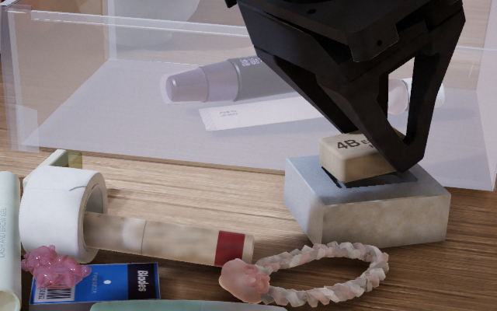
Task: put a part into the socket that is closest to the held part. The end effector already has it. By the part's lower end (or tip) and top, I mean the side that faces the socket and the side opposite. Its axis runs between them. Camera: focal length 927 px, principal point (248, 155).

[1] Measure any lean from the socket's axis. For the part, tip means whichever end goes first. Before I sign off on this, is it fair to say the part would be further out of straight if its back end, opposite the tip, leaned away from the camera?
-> No
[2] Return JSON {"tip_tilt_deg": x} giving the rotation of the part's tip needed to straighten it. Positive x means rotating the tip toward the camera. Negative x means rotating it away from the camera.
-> {"tip_tilt_deg": 2}
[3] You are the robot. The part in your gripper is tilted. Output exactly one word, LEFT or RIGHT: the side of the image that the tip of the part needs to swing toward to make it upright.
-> LEFT
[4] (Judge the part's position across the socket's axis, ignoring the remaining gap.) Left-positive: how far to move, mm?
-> -1.9 mm
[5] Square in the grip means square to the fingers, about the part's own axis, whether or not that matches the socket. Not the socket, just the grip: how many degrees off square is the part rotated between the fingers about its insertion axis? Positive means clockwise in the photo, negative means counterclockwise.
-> 10°
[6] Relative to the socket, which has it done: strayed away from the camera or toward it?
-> away
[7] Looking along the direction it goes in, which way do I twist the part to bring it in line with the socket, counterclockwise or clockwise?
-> Twist it 6° clockwise.
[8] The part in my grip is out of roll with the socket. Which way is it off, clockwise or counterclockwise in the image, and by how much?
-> Counterclockwise, by 6°.
